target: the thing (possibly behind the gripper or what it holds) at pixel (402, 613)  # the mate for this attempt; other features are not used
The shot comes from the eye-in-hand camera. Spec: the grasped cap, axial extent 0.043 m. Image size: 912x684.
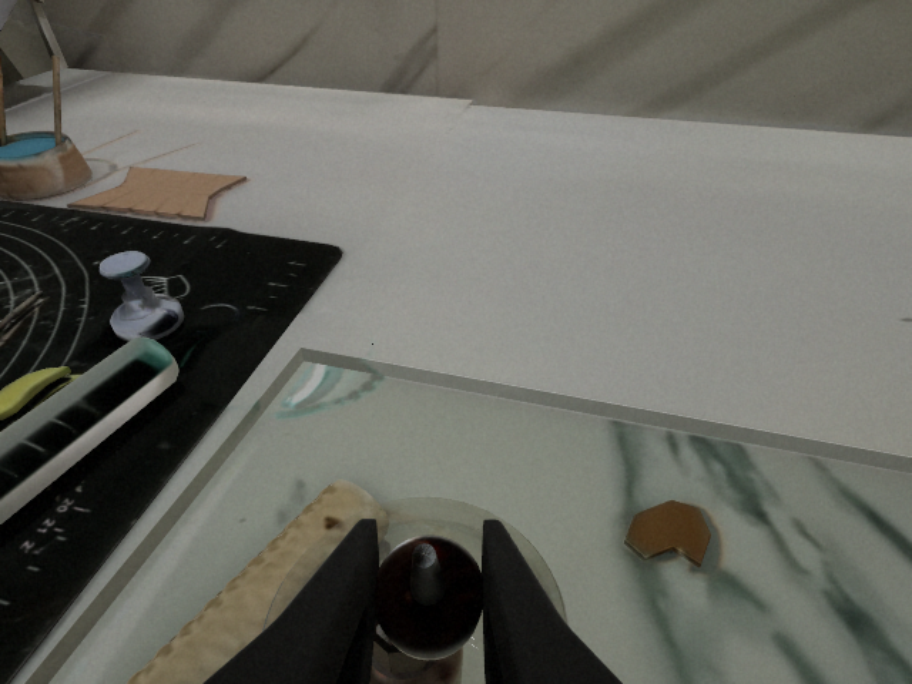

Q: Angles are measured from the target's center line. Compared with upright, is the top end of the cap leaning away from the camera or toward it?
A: toward
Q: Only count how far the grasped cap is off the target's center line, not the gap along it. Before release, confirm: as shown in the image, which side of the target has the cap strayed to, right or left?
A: Right
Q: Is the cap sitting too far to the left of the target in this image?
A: No
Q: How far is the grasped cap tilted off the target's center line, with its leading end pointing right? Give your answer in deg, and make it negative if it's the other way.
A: +2
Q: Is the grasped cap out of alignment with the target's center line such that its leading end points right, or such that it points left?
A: right
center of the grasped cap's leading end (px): (430, 603)
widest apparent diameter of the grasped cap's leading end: 109 px
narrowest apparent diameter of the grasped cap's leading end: 100 px
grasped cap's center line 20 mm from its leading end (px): (427, 585)
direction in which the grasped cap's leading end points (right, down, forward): [-0.02, 0.55, 0.83]
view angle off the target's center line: 25°
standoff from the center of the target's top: 2.6 mm
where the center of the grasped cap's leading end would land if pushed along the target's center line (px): (430, 609)
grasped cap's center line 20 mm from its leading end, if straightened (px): (428, 551)
